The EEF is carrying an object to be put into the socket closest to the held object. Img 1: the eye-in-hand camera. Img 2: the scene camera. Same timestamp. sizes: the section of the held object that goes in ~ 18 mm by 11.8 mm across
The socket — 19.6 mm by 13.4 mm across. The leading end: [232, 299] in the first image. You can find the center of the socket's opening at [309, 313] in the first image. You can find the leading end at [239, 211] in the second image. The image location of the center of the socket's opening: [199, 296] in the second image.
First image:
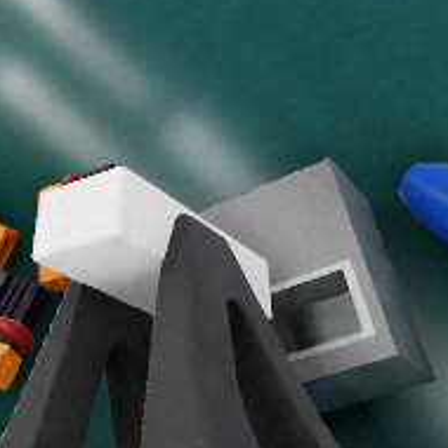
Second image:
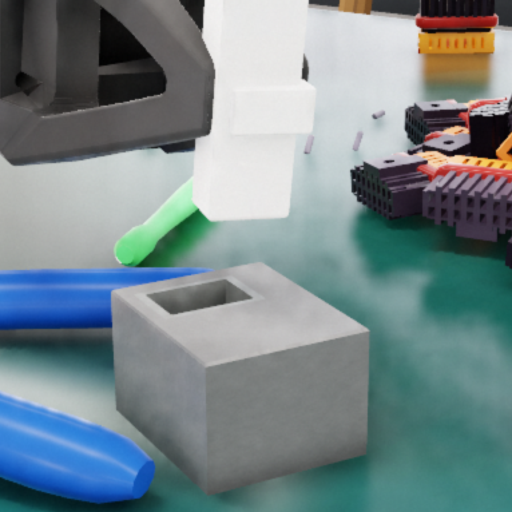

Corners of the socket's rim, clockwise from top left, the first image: [261, 296], [342, 268], [363, 330], [276, 358]
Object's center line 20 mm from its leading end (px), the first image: [175, 267]
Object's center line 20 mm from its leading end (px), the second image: [246, 120]
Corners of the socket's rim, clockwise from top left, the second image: [144, 294], [225, 279], [254, 298], [171, 315]
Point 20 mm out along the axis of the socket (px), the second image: [197, 207]
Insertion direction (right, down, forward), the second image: [0.01, 0.93, 0.38]
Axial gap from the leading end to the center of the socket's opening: 18.1 mm
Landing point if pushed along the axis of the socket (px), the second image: [240, 290]
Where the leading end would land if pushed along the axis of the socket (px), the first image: [269, 320]
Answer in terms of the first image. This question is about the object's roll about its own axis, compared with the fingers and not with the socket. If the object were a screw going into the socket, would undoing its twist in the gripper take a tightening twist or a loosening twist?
It would take a loosening twist of 8 degrees.
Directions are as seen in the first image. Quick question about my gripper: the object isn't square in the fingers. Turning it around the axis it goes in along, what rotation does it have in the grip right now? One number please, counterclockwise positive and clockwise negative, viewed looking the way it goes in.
-8°
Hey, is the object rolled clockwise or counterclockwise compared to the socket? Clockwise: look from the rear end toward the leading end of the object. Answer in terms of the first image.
Clockwise
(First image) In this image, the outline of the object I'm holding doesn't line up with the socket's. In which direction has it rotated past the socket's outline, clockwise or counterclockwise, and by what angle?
Clockwise, 9°.
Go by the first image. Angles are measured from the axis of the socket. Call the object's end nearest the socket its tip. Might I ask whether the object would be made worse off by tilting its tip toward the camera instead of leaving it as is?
Yes
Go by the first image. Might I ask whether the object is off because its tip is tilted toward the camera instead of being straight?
Yes
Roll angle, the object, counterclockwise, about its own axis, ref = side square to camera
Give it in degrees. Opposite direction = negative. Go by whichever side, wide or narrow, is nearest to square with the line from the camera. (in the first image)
34
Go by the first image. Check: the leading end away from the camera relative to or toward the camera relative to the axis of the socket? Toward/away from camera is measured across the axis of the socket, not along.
Away
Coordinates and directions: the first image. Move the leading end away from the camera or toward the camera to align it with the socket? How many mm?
7.5 mm toward
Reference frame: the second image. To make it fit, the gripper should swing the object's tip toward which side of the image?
Right
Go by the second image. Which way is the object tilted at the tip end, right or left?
Left
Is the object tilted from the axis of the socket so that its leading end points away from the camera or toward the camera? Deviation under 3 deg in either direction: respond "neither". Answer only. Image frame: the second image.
neither
